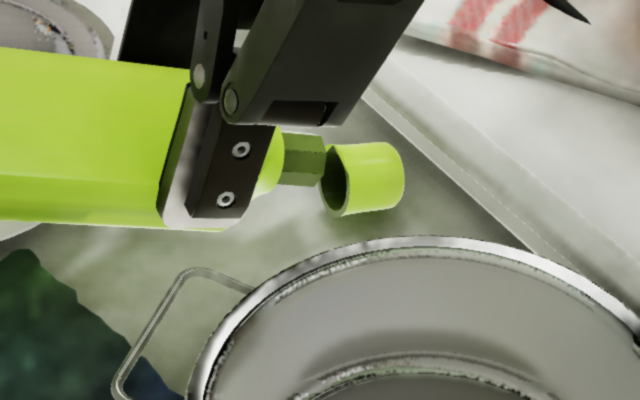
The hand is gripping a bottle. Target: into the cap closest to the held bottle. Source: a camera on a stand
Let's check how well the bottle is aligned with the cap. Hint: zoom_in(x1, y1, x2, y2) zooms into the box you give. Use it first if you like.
zoom_in(240, 70, 410, 240)
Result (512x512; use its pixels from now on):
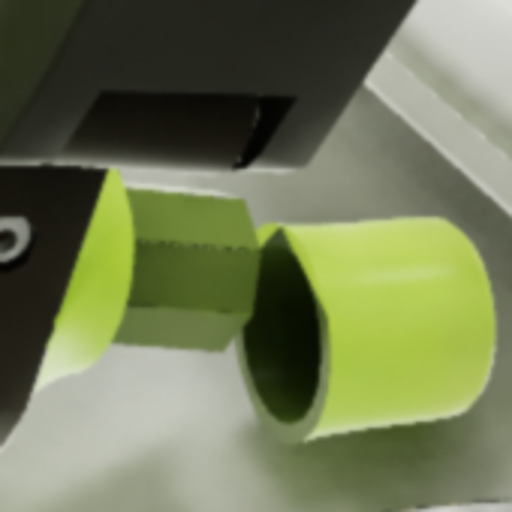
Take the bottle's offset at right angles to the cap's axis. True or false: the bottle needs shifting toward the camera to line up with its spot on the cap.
True
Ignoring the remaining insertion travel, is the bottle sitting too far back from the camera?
Yes.
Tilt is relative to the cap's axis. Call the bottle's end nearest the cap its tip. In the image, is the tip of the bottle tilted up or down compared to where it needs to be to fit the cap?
down
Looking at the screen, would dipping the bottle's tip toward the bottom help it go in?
No
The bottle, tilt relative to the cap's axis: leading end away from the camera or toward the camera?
away
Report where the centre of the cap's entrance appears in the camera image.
(280, 333)
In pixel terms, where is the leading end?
(218, 271)
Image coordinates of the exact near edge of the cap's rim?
(320, 330)
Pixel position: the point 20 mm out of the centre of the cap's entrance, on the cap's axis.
(72, 356)
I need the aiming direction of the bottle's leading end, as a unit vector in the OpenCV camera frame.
[0.86, 0.06, 0.51]
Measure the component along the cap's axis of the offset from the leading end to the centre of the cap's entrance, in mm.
4.3 mm
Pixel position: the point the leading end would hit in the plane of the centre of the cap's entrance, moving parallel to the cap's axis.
(262, 266)
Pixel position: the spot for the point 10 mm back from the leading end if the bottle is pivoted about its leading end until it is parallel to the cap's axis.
(114, 281)
